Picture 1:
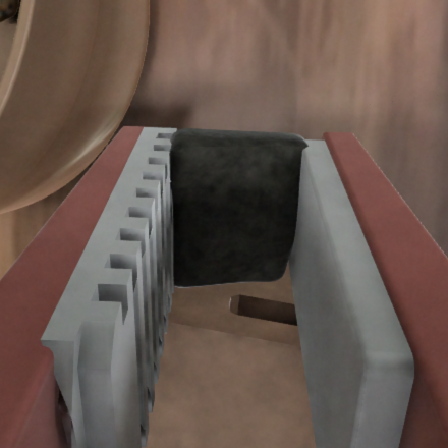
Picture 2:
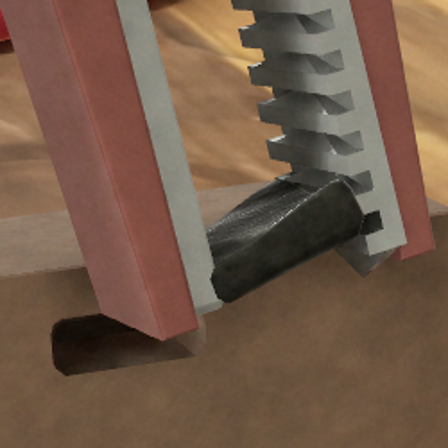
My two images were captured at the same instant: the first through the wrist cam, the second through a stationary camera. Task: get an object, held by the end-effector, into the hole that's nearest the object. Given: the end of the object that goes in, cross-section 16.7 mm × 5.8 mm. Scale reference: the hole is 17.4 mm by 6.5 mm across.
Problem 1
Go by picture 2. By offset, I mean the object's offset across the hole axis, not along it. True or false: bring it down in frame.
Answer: True
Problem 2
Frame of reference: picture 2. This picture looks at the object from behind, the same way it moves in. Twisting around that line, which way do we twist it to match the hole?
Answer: Clockwise.
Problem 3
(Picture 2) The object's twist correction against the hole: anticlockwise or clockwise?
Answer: The twist correction is clockwise.
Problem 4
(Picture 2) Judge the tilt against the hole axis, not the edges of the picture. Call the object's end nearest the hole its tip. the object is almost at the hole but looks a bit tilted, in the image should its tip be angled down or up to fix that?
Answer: its tip should be angled up.
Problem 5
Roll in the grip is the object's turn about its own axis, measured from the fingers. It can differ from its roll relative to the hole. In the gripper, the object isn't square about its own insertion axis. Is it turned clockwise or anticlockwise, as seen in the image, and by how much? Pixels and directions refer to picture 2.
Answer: anticlockwise, 10.6°
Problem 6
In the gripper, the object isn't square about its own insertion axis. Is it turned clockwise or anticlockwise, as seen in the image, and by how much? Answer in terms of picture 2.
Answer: anticlockwise, 10.6°
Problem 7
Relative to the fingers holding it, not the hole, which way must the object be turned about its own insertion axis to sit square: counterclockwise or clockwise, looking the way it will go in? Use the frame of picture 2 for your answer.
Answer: Clockwise
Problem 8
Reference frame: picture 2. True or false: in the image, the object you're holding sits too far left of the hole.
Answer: False
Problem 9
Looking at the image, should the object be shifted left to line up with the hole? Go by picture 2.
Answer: Yes
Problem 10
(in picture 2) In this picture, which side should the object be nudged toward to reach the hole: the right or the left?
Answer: It should be nudged toward the left.
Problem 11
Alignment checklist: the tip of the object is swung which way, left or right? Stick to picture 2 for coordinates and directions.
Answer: right
